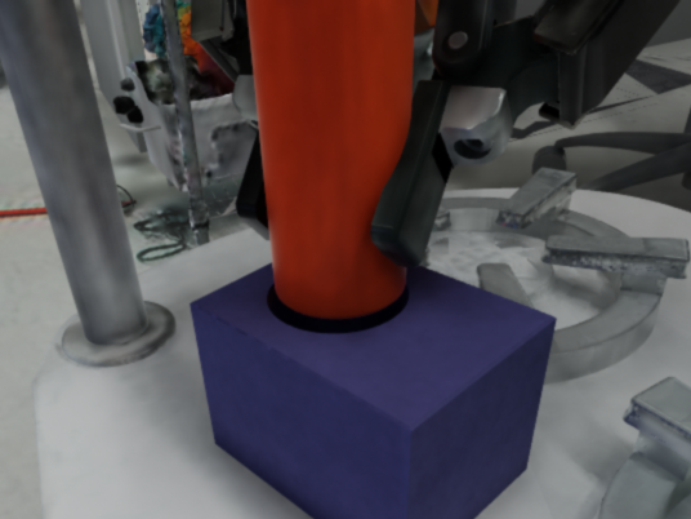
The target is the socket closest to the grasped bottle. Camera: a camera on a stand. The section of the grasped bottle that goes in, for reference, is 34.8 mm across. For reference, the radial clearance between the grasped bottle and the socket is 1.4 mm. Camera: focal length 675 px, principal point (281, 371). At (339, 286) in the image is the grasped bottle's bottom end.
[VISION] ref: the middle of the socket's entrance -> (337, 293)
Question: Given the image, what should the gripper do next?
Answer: Shift the grasped bottle 2.6 mm to the near side. Then guide it straight in.
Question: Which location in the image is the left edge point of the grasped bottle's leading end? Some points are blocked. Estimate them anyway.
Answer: (275, 289)
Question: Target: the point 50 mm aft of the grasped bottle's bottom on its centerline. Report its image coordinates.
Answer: (333, 90)
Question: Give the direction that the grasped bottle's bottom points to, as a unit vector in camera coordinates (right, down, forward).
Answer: [0.08, 0.79, 0.60]
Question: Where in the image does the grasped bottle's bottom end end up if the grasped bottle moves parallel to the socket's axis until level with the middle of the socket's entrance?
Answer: (339, 288)
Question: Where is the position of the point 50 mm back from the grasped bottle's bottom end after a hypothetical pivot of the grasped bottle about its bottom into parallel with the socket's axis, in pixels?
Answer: (334, 90)
